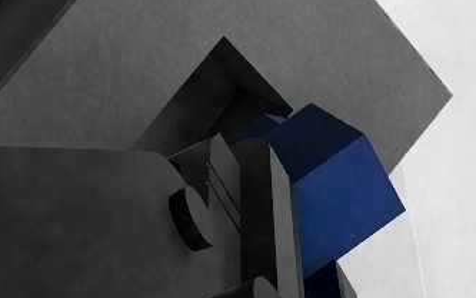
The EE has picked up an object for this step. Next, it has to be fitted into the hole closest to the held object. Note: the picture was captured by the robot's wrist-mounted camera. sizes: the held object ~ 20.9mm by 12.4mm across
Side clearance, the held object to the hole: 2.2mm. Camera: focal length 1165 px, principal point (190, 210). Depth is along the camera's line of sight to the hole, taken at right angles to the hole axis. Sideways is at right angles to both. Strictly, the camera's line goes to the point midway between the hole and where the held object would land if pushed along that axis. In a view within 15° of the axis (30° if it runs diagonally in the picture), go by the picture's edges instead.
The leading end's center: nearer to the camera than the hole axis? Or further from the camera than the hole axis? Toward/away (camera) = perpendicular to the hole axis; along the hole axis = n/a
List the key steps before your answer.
Leading end at (242, 161), hole at (203, 141)
Gap along the axis ≈ 3.0 mm
Pushed straight in, it lands at (232, 155)
Its miss has a component of 31.8 px further from the camera
Scale that way ≈ 5.9 px/mm
Offset = 31.8 / 5.9 = 5.4 mm
=> Further
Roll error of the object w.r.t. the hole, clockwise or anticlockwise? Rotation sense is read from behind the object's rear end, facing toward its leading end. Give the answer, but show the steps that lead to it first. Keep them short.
Across its leading end, its midline runs from (195, 194) to (288, 128)
Matched to the hole, that would run from (203, 203) to (281, 118)
So it's rolled about 14° clockwise
=> Clockwise
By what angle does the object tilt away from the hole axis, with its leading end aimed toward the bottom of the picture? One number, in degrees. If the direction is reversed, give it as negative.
-5
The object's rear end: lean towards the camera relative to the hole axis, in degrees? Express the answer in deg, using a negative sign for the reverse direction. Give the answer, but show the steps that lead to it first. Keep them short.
Leading end at (242, 161)
20 mm back along its center line: (298, 206)
If it were straight, that would be at (318, 200)
The difference has a component of 14.3 px nearer to the camera
At about 6.25 px/mm, that's 14.3 / 6.25 = 2.3 mm
Its rear end leans asin(2.3 / 20) = 7° that way, so its leading end points further from the camera
=> 7
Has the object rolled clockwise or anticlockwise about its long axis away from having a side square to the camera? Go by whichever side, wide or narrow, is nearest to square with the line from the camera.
Clockwise
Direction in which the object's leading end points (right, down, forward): [-0.32, -0.32, 0.89]
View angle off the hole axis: 31°
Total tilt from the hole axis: 8°
